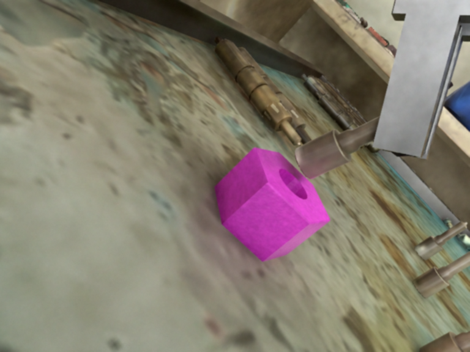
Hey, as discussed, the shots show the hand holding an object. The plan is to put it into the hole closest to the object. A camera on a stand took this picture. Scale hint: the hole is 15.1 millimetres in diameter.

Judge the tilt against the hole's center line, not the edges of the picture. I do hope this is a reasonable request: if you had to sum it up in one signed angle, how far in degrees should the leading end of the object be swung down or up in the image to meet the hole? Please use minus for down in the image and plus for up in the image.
-15.4°
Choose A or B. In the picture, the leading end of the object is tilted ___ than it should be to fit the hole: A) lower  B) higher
B
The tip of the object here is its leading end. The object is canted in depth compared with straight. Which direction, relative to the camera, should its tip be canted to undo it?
Toward the camera
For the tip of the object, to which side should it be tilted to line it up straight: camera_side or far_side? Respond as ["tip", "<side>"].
["tip", "camera_side"]
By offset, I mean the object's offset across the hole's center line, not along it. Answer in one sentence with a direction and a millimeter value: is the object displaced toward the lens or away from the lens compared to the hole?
It is displaced 10 mm away from the lens.
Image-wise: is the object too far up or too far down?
Too far up
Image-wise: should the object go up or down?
Down
